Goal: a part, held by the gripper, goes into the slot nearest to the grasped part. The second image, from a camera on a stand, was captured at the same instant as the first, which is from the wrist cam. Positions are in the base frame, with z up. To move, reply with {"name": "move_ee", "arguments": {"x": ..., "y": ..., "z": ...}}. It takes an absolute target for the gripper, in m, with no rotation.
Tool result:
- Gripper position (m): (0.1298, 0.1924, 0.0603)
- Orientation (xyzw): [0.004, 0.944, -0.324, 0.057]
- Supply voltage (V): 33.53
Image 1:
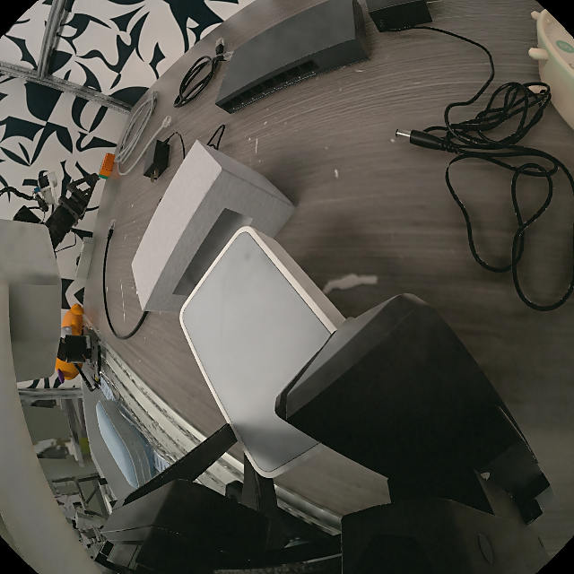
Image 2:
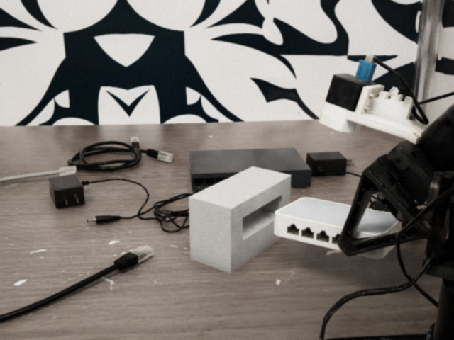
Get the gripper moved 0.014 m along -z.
{"name": "move_ee", "arguments": {"x": 0.1298, "y": 0.1924, "z": 0.0463}}
